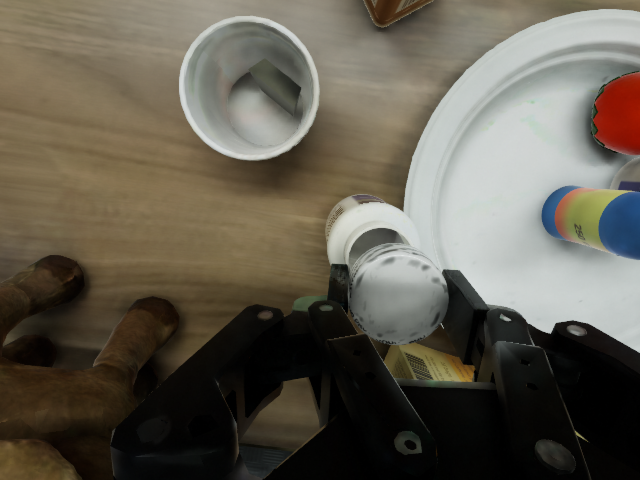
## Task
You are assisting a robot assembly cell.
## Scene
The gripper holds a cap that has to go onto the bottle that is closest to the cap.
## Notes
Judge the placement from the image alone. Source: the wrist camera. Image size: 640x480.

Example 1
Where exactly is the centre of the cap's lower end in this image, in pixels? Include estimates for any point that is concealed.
(392, 285)

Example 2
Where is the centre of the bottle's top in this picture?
(380, 259)

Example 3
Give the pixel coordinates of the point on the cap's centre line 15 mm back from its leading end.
(397, 298)

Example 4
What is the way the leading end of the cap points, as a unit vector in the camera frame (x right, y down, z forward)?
[0.05, -0.23, 0.97]

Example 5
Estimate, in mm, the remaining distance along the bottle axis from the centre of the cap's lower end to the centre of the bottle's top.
5.4 mm

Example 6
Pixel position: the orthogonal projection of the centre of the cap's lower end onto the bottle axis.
(382, 262)

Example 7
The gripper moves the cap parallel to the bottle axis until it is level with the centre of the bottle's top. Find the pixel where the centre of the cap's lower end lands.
(390, 281)

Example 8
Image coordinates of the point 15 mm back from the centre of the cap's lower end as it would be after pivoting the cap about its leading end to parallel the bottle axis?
(399, 296)

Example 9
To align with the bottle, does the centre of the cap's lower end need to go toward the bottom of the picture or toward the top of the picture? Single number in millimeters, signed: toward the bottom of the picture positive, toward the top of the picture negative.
-10.0

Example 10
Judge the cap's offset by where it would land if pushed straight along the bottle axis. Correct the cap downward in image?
No

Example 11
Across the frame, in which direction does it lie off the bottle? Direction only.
right

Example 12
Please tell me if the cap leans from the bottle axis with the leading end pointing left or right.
right

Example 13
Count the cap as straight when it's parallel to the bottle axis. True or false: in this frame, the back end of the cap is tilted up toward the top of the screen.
False

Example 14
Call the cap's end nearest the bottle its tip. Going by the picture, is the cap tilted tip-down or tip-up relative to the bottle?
tip-up
